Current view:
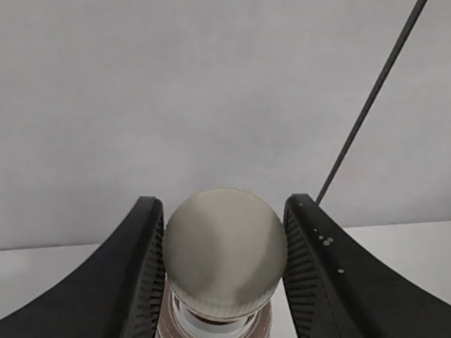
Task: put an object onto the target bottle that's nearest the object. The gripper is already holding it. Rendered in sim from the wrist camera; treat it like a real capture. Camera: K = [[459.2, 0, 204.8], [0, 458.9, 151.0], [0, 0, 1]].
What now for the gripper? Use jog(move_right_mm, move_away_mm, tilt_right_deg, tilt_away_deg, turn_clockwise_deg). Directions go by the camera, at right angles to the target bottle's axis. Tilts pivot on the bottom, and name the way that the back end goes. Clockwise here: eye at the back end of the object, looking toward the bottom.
jog(-0.2, -5.7, 2, 2, 0)
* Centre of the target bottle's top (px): (218, 285)
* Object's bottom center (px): (223, 261)
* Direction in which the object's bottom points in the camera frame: [0.00, 0.52, 0.86]
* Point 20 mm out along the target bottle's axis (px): (222, 259)
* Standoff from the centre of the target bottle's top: 3 mm
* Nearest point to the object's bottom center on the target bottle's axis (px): (218, 281)
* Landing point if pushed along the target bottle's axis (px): (222, 265)
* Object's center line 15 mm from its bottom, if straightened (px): (227, 240)
